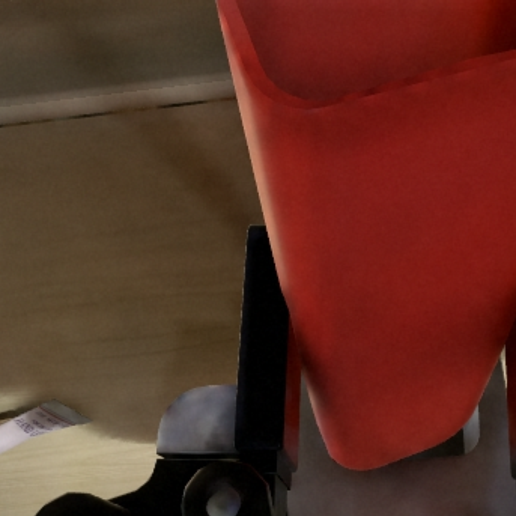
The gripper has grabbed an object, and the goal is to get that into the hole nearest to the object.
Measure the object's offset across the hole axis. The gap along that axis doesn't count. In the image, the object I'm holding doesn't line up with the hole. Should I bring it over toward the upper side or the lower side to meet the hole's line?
upper
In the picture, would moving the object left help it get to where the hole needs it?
No
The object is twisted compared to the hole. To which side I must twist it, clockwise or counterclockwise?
Clockwise
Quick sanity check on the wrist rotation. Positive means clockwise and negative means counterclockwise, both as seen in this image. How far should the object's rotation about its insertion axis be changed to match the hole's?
17°
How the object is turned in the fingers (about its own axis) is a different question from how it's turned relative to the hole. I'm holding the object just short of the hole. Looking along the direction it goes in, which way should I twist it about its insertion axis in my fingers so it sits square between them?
Clockwise
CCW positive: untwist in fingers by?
-22°
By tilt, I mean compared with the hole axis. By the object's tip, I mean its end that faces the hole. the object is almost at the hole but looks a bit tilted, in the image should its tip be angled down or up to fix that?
its tip should be angled up.
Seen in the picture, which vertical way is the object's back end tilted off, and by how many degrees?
Up, 9°
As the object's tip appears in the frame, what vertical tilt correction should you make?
Tip tilted up
